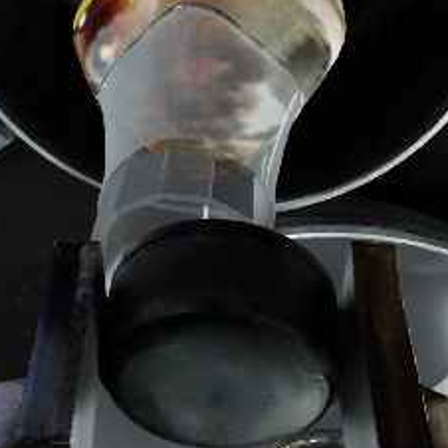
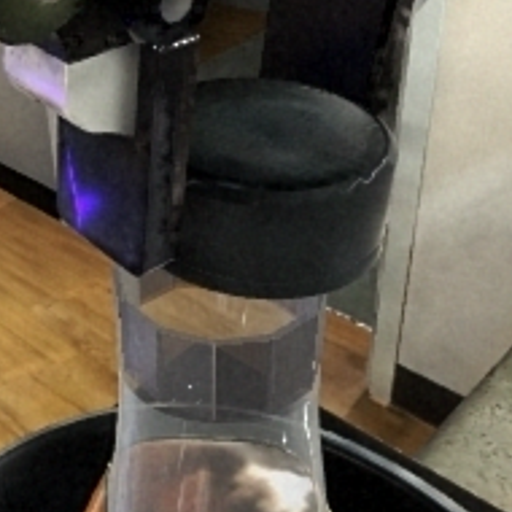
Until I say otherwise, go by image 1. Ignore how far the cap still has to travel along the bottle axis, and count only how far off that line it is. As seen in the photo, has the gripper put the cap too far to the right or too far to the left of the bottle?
It has put it too far to the right.
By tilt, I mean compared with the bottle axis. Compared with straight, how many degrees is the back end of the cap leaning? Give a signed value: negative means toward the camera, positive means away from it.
+4°
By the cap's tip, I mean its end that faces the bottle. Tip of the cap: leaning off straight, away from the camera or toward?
Toward
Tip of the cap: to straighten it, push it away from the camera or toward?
Away
